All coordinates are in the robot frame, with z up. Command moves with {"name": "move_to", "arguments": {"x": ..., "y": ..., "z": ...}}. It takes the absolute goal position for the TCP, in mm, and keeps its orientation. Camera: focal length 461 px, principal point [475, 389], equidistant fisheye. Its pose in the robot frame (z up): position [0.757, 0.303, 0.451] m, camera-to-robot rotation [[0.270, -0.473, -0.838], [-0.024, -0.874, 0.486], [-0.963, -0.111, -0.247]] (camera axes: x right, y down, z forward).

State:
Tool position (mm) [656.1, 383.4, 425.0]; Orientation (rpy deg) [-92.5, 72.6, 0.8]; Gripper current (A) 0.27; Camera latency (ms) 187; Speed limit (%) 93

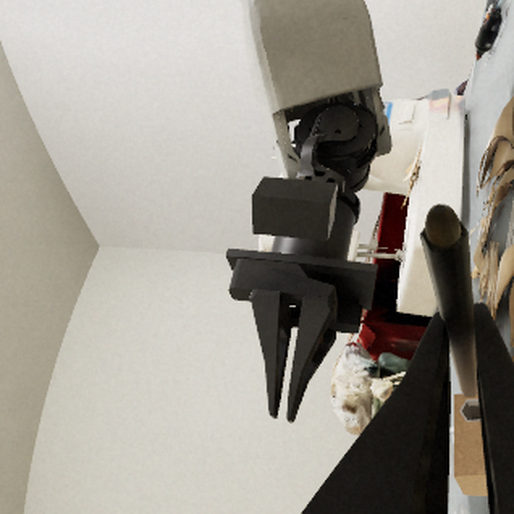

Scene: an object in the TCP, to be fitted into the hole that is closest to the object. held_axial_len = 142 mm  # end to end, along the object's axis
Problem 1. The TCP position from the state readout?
[656.1, 383.4, 425.0]
